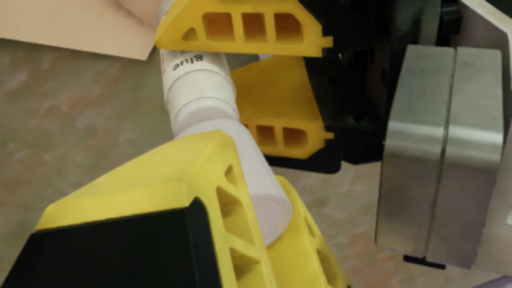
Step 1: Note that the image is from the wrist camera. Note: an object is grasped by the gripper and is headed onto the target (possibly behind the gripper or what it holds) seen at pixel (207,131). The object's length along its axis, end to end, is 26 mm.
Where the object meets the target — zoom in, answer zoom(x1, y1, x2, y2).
zoom(100, 20, 320, 240)
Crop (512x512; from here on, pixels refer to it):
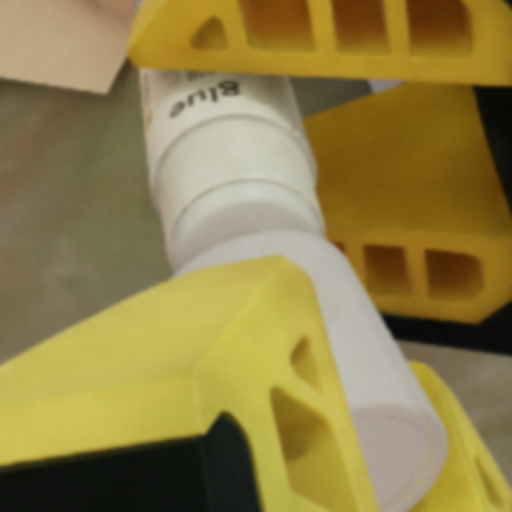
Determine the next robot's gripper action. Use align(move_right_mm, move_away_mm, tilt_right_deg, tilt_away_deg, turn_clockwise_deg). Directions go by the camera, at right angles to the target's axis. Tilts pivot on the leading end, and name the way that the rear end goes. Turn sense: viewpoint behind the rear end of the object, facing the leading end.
align(0.9, 9.1, -11, -8, 0)
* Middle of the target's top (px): [249, 258]
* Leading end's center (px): [251, 312]
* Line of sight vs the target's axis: 37 degrees
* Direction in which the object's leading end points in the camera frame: [-0.38, -0.67, 0.63]
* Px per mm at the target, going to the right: 7.3
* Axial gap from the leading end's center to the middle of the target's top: 22.3 mm
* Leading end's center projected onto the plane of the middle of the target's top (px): [232, 205]
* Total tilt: 14 degrees
